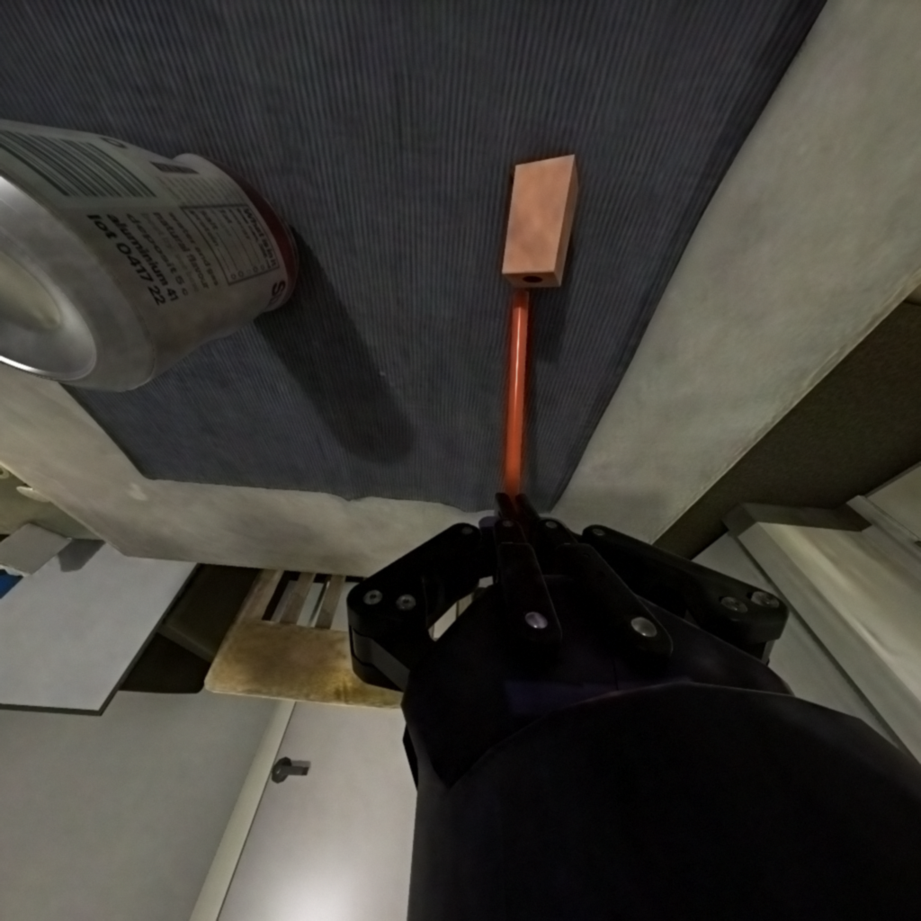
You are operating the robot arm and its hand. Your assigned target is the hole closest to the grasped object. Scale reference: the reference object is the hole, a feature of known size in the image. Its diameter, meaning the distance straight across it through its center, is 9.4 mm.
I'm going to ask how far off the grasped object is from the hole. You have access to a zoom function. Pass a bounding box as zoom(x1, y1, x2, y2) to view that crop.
zoom(470, 250, 570, 350)
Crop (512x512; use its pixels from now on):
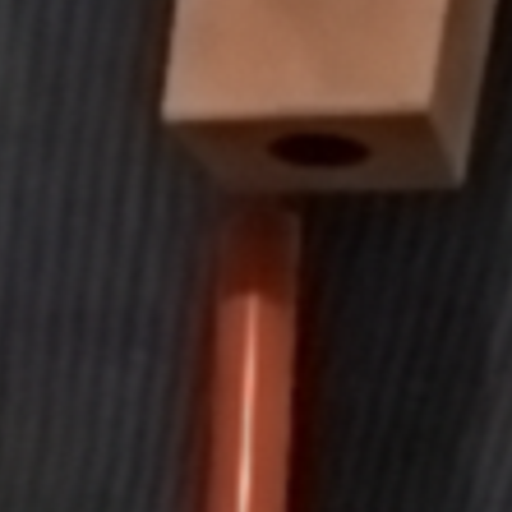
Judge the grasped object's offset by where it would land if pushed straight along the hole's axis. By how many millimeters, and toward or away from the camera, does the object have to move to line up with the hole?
20.8 mm toward the camera.
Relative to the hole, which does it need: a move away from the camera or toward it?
toward
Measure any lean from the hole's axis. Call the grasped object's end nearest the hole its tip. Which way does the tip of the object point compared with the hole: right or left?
Left
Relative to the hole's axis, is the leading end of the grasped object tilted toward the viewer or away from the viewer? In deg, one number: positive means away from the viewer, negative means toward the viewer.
+10
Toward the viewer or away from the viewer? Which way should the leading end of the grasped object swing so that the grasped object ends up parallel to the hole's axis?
toward
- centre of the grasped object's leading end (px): (260, 226)
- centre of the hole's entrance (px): (318, 151)
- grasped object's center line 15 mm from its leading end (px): (252, 377)
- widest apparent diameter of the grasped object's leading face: 78 px
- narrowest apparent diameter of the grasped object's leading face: 35 px
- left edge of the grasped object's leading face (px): (221, 228)
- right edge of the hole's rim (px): (371, 154)
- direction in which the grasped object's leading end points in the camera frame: [0.03, -0.99, -0.12]
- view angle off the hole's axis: 74 degrees
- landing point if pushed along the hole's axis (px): (262, 212)
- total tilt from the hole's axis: 12 degrees
